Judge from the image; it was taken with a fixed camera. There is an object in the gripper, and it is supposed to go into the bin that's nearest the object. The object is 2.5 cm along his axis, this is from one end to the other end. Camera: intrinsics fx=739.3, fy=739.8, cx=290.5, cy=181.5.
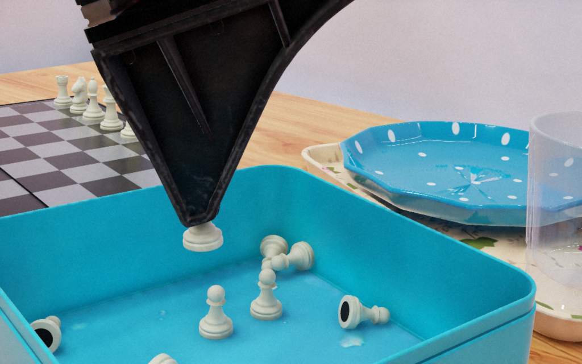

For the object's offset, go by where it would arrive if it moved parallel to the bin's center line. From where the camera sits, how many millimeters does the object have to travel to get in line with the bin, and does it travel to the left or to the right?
14 mm, to the right
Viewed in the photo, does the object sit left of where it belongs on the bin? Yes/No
Yes
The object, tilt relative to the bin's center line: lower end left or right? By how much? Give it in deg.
Right, 3.4°
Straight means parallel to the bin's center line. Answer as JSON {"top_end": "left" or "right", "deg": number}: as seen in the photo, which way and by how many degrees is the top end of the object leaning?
{"top_end": "left", "deg": 3.4}
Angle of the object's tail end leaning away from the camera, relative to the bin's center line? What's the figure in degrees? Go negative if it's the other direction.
0.7
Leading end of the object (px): [203, 243]
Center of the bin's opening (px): [238, 254]
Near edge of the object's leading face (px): [202, 252]
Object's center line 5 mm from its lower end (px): [202, 232]
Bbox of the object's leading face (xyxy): [183, 235, 223, 252]
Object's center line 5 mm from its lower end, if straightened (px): [203, 232]
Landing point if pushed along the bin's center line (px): [203, 255]
